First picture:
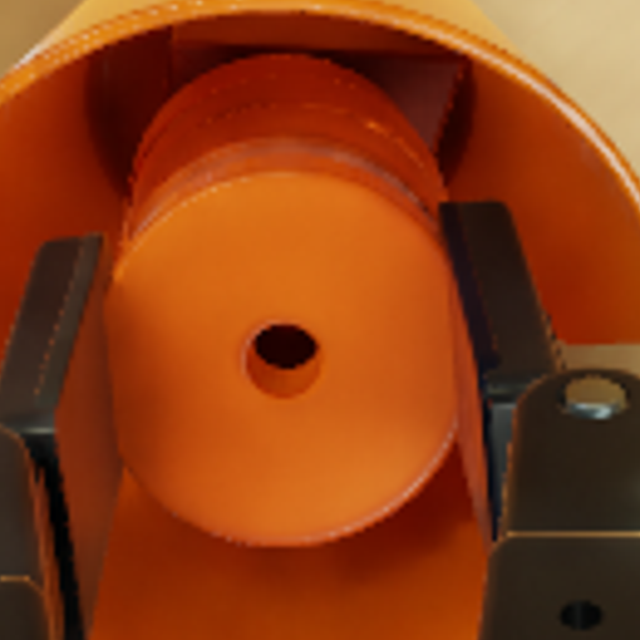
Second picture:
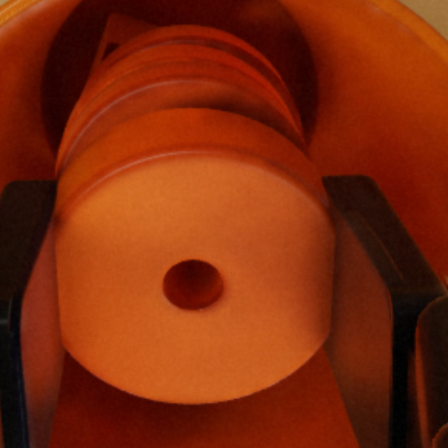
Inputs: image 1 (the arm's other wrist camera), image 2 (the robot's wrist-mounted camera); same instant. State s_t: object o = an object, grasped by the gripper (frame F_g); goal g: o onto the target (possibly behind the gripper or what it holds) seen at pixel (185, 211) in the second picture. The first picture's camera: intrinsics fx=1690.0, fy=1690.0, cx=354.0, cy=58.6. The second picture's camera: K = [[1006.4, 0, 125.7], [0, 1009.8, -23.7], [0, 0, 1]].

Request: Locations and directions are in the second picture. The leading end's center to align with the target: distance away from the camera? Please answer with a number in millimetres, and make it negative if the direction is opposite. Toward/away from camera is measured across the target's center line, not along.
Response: -0.1
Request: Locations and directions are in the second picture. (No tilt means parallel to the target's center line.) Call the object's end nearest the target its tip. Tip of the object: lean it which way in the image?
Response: Left
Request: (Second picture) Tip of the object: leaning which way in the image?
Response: Right
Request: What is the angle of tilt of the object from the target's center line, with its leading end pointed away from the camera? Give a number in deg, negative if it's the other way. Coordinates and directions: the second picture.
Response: -13
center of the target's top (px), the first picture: (287, 300)
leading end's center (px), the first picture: (286, 333)
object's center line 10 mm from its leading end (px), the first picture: (285, 361)
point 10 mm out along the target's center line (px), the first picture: (287, 346)
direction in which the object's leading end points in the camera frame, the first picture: [-0.03, -0.10, 0.99]
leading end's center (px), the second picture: (188, 233)
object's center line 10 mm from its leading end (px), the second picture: (191, 284)
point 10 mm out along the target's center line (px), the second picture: (188, 241)
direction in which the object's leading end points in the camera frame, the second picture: [0.02, -0.37, 0.93]
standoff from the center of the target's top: 7.4 mm
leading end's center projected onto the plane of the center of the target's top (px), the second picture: (186, 211)
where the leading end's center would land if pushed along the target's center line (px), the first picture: (287, 299)
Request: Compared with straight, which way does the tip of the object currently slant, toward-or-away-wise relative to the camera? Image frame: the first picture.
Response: Away from the camera
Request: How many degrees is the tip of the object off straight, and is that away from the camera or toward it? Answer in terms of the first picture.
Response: 13°, away from the camera
